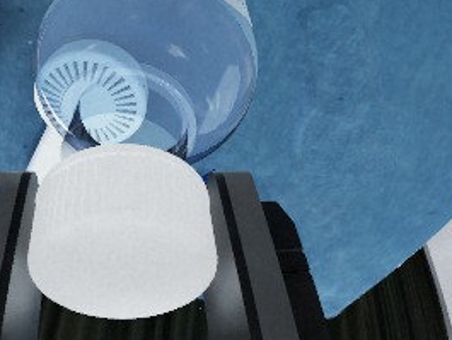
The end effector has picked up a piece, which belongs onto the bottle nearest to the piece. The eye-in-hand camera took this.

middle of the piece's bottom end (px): (122, 210)
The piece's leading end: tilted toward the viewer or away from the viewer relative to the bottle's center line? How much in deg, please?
3° away
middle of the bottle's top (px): (125, 130)
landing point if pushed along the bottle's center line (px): (137, 132)
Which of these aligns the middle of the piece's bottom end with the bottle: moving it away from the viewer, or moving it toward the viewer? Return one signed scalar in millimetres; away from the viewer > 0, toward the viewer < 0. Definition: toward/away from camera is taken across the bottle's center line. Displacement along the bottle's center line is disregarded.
0
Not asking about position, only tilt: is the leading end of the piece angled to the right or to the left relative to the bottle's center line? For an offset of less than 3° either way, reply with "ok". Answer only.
left
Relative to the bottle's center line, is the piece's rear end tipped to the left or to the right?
right
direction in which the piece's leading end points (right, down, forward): [-0.03, -0.68, 0.73]
